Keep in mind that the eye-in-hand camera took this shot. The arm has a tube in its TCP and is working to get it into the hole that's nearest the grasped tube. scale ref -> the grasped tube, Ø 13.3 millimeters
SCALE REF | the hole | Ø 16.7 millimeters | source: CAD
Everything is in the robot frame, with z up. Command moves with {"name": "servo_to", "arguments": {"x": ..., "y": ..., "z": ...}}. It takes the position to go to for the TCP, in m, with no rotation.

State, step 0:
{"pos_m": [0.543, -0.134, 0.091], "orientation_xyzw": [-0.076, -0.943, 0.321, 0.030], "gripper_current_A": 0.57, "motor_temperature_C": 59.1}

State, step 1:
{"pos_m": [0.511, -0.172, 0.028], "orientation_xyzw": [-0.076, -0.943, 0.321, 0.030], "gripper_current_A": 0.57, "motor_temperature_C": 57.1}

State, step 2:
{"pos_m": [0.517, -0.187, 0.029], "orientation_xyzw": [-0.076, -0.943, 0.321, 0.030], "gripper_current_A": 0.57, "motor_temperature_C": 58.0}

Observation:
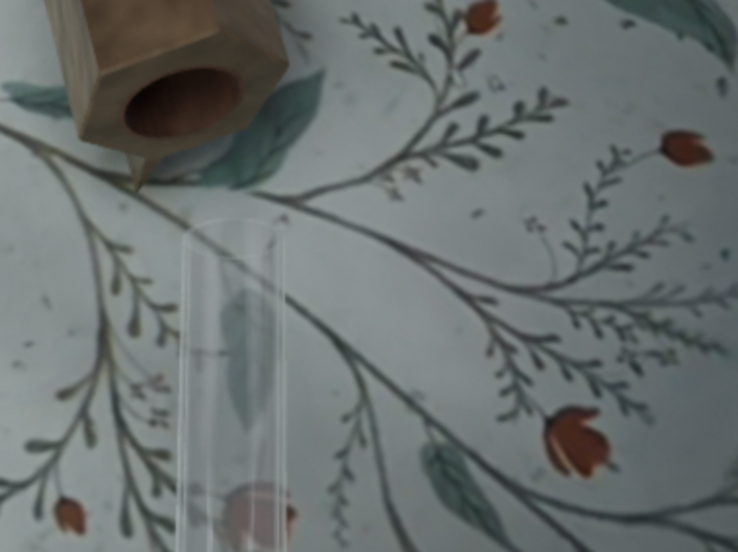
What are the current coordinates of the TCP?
[0.517, -0.187, 0.029]
